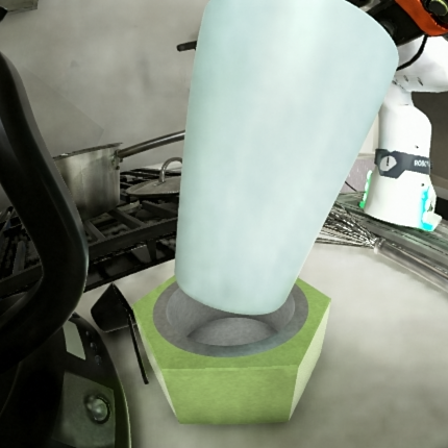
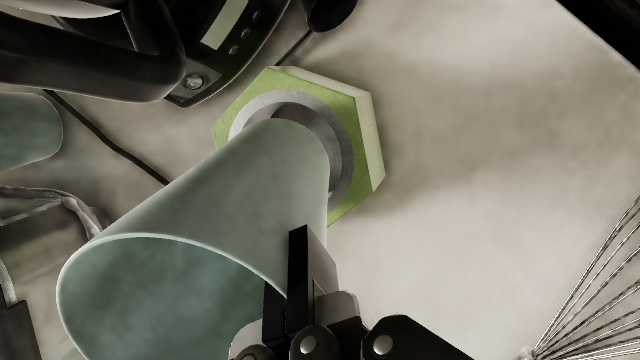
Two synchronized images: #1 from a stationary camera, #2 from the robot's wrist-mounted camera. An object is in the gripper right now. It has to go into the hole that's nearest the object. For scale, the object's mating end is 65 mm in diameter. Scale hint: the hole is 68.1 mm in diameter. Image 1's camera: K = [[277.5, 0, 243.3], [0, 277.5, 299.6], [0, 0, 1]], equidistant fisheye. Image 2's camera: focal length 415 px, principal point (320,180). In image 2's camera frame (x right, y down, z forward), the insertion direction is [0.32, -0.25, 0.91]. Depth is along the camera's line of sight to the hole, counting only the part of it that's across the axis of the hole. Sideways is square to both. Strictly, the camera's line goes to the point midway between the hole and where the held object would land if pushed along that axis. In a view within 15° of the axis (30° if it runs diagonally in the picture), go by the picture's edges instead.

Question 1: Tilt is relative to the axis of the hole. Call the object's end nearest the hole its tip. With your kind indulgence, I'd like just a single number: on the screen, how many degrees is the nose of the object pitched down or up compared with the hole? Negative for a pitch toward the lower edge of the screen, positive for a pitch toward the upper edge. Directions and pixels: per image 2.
+17°
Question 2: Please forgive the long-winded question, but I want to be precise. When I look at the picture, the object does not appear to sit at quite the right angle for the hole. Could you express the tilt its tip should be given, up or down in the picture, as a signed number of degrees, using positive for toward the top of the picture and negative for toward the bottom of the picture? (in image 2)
-17°
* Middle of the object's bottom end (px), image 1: (229,286)
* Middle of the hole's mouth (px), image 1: (230,301)
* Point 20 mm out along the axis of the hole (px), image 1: (228,267)
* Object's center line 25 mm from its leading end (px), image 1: (242,240)
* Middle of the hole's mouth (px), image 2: (287,158)
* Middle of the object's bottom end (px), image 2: (281,162)
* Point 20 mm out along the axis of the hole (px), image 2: (273,166)
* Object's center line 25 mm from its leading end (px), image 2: (270,183)
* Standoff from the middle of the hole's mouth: 9 mm
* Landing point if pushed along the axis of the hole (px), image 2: (287,159)
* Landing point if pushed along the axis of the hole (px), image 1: (230,301)
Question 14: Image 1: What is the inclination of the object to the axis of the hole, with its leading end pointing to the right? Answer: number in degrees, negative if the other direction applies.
-16
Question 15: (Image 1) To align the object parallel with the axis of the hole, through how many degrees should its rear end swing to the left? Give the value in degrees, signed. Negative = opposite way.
+16
